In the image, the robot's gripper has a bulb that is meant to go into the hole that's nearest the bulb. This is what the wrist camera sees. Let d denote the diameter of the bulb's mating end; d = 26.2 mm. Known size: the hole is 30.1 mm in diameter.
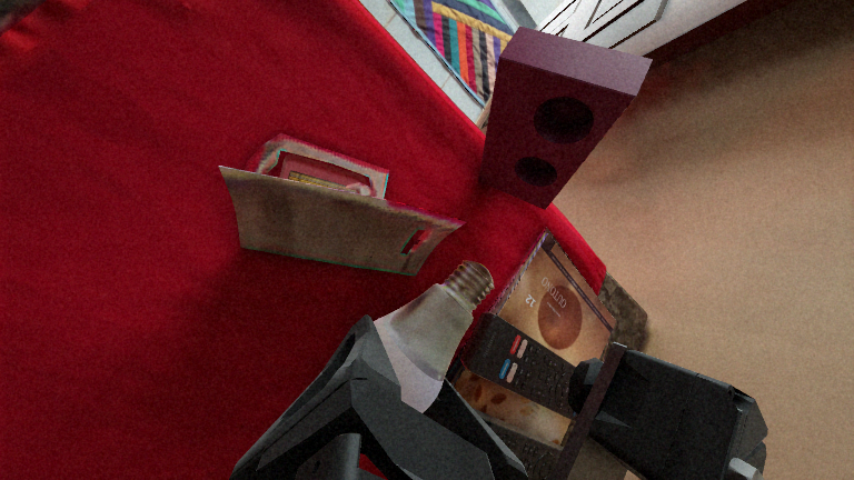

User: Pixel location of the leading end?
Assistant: (484, 267)

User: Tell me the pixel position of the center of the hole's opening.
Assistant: (534, 172)

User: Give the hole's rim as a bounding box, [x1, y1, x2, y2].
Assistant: [514, 157, 557, 186]

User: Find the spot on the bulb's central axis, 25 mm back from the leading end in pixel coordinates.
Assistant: (458, 296)

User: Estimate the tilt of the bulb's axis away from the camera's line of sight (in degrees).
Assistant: 80

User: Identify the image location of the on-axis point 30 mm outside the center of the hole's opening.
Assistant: (517, 205)

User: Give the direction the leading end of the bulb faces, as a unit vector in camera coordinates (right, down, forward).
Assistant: [0.68, -0.72, 0.09]

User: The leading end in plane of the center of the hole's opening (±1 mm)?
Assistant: No

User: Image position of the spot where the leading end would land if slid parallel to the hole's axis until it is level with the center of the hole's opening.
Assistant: (534, 172)

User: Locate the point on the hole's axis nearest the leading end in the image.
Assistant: (484, 267)

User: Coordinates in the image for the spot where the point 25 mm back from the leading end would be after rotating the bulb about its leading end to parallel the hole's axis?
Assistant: (465, 302)

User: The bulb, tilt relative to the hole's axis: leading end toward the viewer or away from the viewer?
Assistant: Toward

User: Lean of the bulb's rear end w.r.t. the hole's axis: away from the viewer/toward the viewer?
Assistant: Away

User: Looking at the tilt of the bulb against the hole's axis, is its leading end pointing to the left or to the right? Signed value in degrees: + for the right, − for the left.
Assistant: 14
